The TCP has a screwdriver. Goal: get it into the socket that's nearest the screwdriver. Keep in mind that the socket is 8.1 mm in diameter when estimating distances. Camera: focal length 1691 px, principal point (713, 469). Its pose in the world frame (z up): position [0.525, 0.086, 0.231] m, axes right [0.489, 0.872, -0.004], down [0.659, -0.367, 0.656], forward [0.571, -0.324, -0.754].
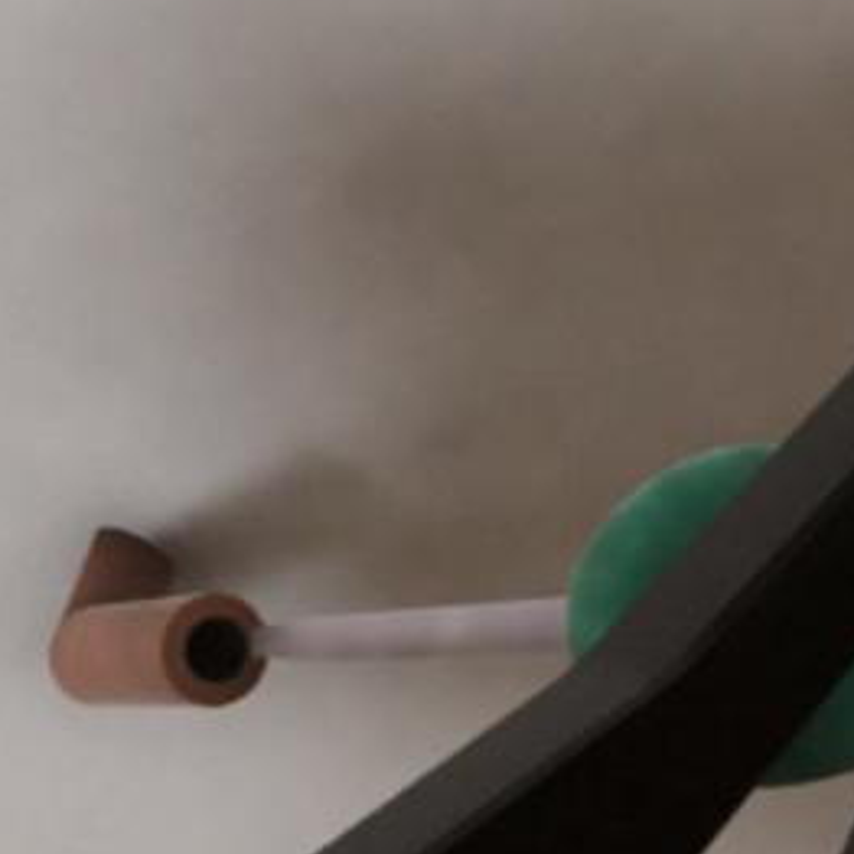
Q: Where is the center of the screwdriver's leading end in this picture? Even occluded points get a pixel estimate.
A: (251, 643)
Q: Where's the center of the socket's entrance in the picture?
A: (216, 649)
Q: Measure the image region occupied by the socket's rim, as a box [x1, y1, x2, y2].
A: [185, 617, 246, 681]
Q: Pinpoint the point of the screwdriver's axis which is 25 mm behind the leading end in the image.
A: (353, 637)
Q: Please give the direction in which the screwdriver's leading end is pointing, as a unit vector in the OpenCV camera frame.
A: [-0.64, 0.11, 0.76]
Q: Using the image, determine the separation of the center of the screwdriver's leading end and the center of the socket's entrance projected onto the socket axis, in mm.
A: 14 mm
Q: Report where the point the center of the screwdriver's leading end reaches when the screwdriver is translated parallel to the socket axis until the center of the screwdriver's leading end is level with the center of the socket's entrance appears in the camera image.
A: (202, 646)
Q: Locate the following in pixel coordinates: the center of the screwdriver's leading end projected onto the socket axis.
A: (266, 646)
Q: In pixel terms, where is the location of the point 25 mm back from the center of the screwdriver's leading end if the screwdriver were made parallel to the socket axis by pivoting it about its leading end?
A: (353, 637)
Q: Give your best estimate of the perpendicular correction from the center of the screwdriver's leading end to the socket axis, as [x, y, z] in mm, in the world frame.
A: [1.7, 0.7, -0.6]
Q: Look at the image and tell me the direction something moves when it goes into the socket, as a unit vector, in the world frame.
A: [0.19, -0.84, -0.50]
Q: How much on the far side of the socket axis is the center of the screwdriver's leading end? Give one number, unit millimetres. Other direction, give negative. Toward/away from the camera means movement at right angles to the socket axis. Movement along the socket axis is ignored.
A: -2
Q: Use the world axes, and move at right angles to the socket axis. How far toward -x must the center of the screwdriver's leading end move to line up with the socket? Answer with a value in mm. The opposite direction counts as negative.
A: -2
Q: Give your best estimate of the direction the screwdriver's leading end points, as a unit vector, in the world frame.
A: [0.19, -0.84, -0.50]
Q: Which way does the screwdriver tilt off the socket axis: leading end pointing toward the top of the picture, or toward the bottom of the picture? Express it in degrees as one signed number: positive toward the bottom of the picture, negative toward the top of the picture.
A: 0
